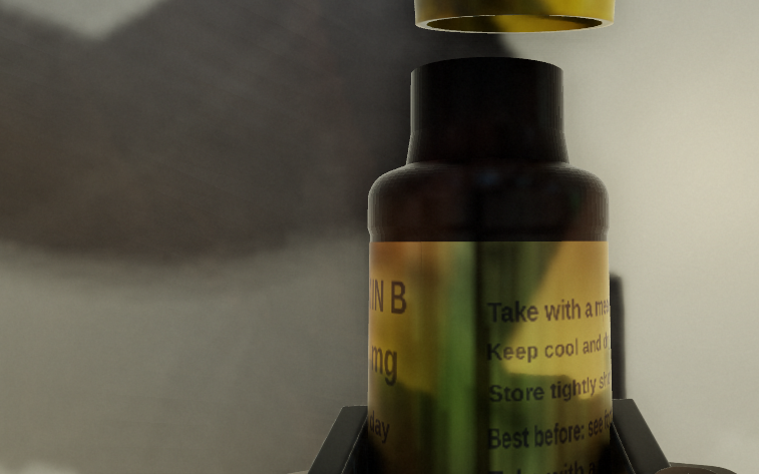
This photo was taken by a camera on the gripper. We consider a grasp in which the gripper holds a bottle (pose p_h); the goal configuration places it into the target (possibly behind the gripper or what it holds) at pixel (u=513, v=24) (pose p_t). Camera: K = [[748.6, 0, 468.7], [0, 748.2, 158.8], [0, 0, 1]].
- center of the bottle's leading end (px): (487, 75)
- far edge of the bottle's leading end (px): (488, 90)
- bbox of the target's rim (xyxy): [427, 15, 602, 32]
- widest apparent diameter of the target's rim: 176 px
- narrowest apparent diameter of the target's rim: 17 px
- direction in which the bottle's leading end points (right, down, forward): [0.00, -0.99, 0.11]
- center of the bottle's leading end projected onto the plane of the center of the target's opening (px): (487, 26)
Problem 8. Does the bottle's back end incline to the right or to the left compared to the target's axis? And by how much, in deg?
right, 1 degree
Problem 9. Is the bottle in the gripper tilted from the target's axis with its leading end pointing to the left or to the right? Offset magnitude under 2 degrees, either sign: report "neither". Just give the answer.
neither
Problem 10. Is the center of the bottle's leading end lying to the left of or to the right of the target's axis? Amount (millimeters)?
left, 6 mm
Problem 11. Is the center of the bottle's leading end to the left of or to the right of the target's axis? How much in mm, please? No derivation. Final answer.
left, 6 mm
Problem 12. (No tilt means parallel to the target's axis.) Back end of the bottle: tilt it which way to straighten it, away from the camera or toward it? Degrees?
Away from the camera, 11°
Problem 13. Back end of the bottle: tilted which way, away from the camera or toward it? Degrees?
Toward the camera, 11°
